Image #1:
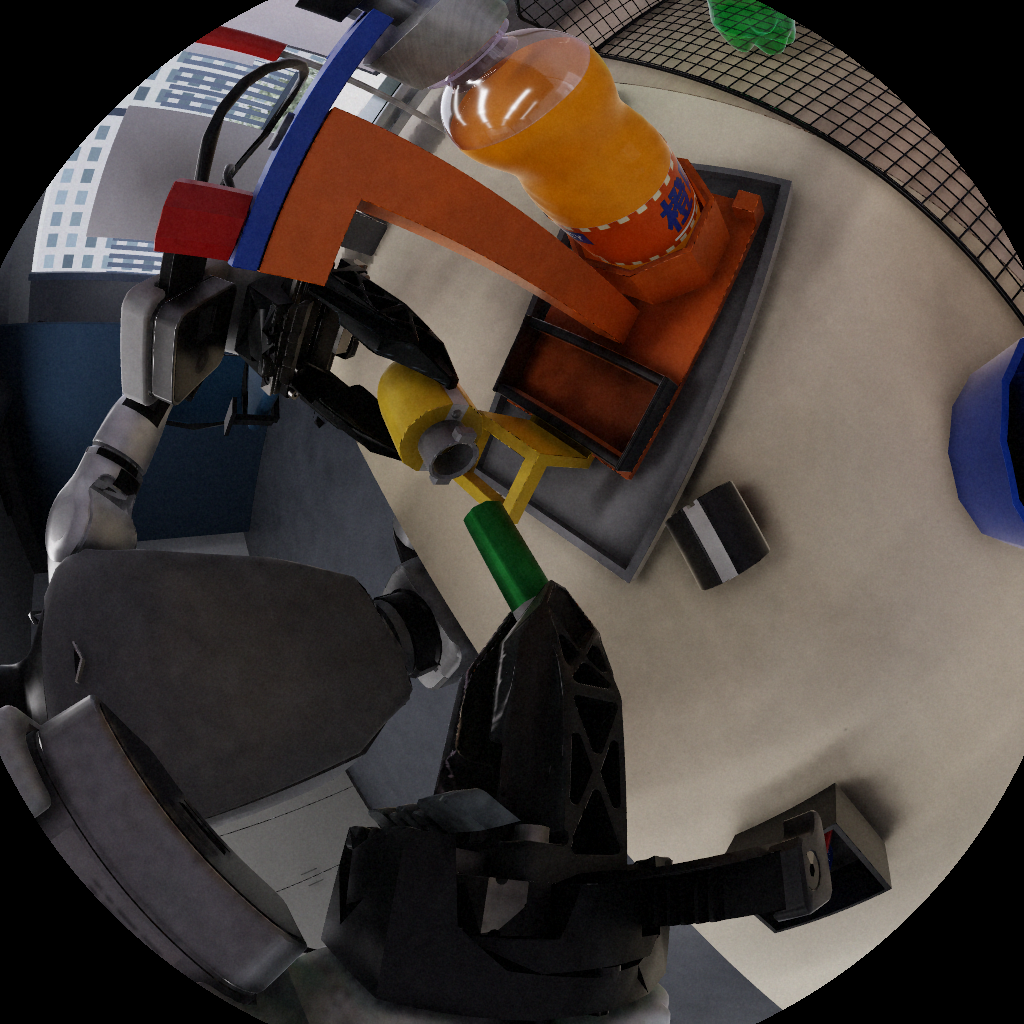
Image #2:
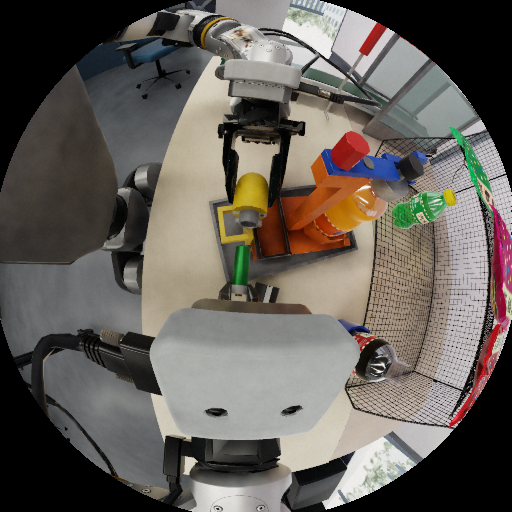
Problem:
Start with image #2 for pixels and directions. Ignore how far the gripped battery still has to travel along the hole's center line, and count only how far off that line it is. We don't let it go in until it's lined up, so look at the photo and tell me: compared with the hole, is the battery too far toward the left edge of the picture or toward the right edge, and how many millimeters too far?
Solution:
Toward the left edge, 2.3 mm
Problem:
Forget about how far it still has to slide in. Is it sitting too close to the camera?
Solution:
No
